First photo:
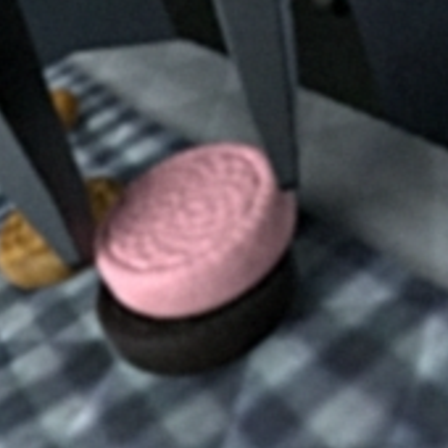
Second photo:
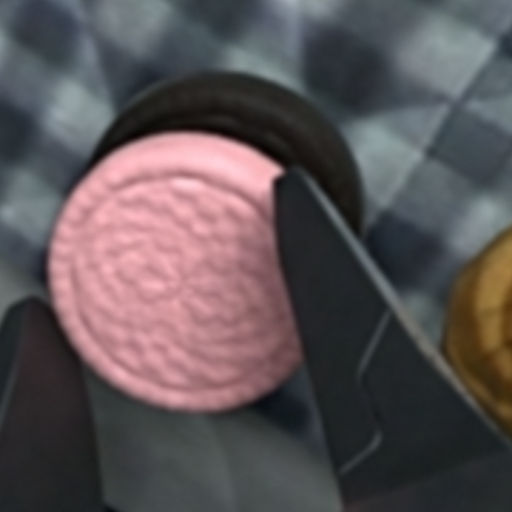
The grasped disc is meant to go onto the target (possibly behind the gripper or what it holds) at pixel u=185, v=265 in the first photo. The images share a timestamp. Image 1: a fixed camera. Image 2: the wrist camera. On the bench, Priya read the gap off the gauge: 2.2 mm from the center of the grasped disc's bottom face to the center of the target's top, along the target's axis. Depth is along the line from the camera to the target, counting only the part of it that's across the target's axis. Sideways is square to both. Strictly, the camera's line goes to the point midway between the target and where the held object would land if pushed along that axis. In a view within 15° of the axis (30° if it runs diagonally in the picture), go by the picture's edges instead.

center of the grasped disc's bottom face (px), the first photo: [203, 241]
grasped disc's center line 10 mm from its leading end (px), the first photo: [181, 205]
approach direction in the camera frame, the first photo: [0.40, 0.84, 0.36]
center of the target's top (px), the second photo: [214, 226]
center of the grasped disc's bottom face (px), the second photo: [195, 262]
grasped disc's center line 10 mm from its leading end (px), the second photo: [180, 289]
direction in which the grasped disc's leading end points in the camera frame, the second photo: [0.24, -0.32, 0.92]
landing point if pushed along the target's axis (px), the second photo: [198, 255]
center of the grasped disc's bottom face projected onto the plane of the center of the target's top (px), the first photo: [207, 250]
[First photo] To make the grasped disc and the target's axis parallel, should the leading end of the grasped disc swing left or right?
left
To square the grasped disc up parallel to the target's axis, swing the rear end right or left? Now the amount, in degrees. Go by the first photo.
4 degrees right
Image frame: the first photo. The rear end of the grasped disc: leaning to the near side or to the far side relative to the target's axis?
near side
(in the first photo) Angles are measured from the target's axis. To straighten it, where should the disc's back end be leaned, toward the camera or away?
It should be leaned away from the camera.
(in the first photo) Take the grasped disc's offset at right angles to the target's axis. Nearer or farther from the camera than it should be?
farther
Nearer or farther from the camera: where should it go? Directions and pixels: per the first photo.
nearer
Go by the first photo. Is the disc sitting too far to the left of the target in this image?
No
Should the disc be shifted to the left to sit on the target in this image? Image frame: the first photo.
Yes
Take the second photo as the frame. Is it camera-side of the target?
No.
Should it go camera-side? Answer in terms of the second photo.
Yes.
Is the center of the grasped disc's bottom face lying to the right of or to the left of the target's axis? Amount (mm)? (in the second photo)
0.1 mm left
